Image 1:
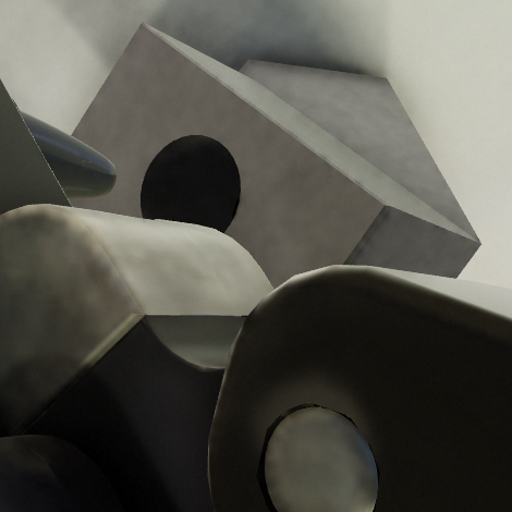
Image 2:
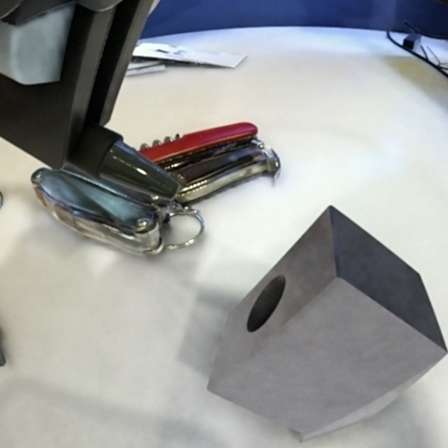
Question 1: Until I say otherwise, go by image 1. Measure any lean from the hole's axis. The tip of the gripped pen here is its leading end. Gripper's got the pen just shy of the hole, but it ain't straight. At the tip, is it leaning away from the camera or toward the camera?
Toward
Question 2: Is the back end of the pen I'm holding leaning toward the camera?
No.
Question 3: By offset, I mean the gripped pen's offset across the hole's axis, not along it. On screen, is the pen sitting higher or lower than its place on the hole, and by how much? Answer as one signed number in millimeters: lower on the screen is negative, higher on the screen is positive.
-1.3 mm
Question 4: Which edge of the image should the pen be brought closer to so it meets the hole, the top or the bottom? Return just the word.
top
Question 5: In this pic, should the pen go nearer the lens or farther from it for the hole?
Farther
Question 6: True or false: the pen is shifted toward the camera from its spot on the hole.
True
